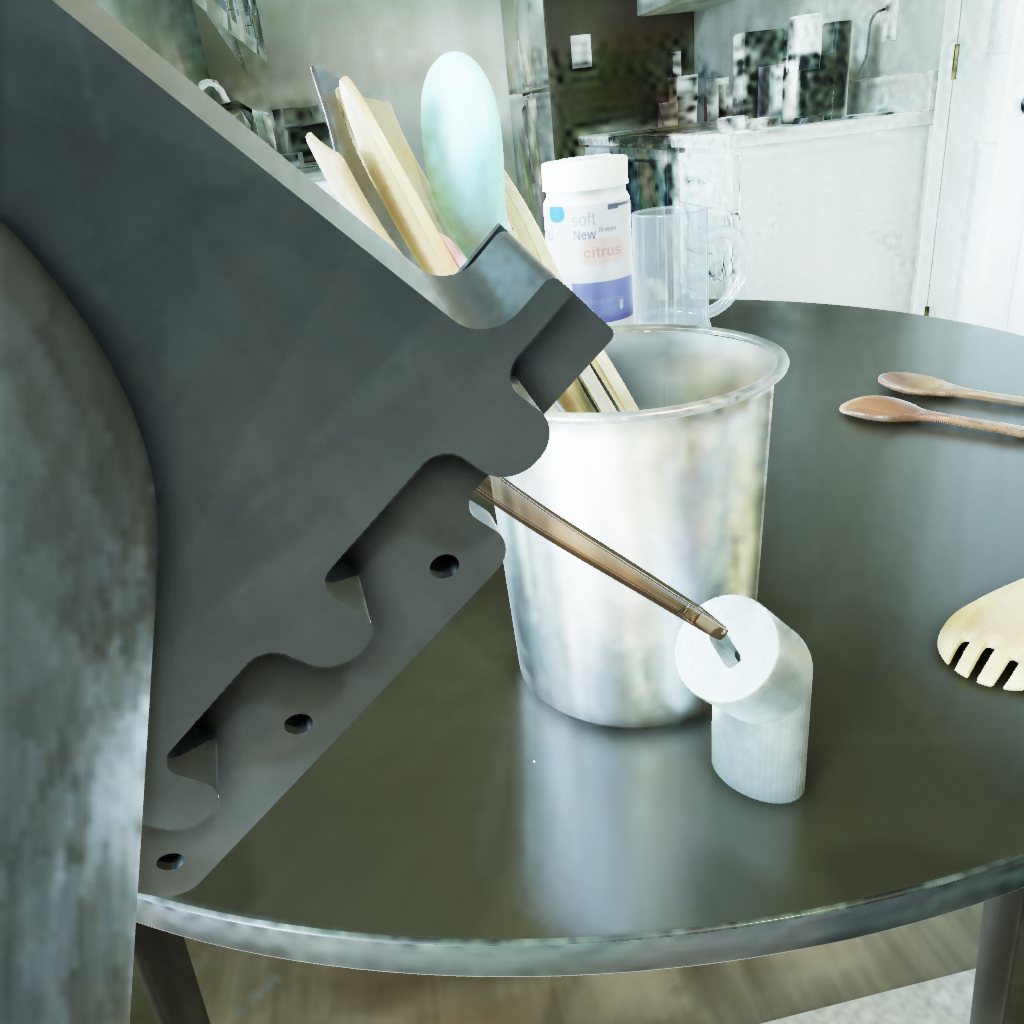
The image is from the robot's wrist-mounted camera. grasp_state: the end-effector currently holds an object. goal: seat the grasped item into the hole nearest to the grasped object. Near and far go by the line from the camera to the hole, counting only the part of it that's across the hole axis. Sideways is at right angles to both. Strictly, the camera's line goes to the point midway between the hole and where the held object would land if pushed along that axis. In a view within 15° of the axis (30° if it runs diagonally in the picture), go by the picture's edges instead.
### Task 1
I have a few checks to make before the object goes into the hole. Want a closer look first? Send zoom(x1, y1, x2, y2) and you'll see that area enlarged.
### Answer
zoom(640, 550, 780, 690)
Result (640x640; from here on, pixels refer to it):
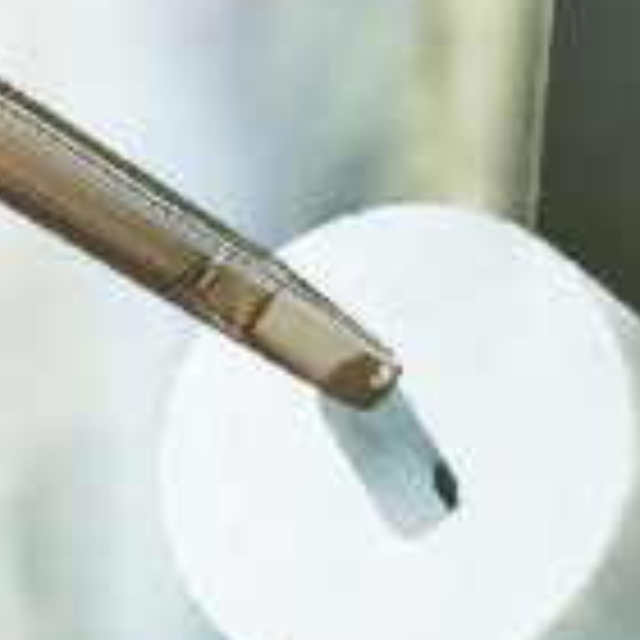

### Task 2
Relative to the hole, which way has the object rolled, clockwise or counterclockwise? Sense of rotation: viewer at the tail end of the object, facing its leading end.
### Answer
counterclockwise

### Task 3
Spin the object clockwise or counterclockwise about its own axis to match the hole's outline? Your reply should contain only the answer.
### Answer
clockwise

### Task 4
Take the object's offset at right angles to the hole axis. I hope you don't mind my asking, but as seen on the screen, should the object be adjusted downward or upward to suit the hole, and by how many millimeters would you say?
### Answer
Downward, 4.1 mm

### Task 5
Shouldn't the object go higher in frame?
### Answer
No

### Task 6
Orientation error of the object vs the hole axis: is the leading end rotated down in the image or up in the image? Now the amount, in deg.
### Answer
up, 1°

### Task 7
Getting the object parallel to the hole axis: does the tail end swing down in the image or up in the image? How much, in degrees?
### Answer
up, 1°

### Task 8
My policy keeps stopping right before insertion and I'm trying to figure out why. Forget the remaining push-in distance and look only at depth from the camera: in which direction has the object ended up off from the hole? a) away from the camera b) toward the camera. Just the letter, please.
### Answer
a

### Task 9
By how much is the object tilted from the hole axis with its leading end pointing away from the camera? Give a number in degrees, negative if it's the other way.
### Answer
7
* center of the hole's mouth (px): [386, 445]
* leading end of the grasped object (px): [323, 340]
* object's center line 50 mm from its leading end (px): [67, 180]
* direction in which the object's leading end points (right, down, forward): [0.55, 0.33, 0.77]
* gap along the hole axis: 10.0 mm
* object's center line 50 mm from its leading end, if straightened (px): [15, 124]
